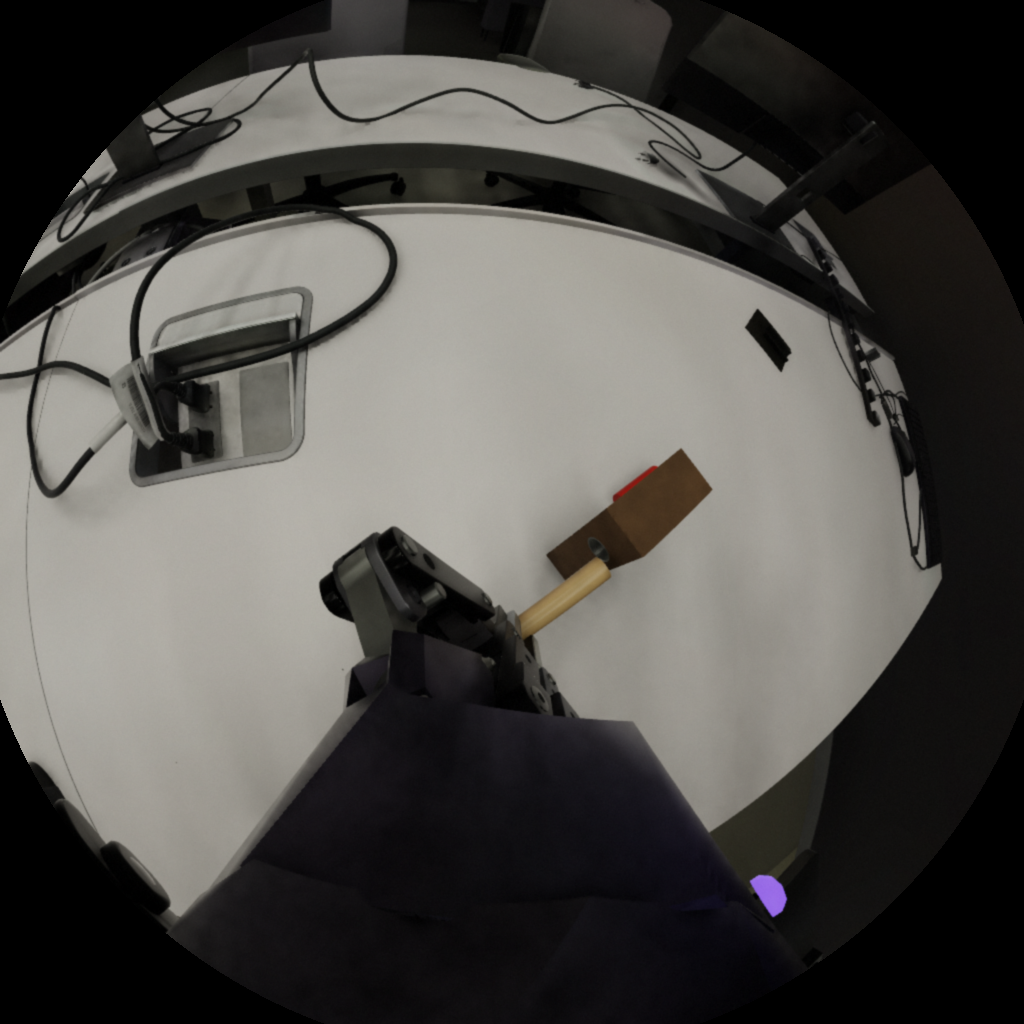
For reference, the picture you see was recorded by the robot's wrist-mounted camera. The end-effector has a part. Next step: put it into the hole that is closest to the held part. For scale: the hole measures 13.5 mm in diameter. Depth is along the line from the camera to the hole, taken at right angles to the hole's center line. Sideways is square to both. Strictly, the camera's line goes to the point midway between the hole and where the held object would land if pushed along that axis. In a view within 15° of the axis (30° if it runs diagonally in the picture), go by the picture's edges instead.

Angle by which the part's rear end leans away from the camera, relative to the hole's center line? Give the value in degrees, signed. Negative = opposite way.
8
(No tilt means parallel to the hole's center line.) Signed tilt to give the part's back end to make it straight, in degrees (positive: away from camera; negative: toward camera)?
-8°
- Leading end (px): (602,567)
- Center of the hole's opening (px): (598,549)
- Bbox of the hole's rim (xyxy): [589, 538, 607, 560]
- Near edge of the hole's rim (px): (602,545)
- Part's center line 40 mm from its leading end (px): (538,615)
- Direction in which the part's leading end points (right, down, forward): [0.81, -0.56, 0.17]
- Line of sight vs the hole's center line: 65°
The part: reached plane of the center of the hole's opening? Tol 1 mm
No
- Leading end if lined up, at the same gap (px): (591,555)
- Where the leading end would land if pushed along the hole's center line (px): (609,561)
